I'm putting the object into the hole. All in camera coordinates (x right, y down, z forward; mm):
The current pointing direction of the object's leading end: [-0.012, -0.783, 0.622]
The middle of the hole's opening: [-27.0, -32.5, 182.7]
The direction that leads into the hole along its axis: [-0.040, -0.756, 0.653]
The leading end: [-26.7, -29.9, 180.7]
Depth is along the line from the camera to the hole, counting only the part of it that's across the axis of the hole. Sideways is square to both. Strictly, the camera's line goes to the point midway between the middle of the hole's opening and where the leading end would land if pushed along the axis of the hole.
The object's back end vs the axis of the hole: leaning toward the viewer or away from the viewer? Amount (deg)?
Away, 3°
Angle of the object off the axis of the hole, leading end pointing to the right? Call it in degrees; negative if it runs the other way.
1
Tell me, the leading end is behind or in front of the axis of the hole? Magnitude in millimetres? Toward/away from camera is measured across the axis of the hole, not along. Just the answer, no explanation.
Behind, 0.1 mm
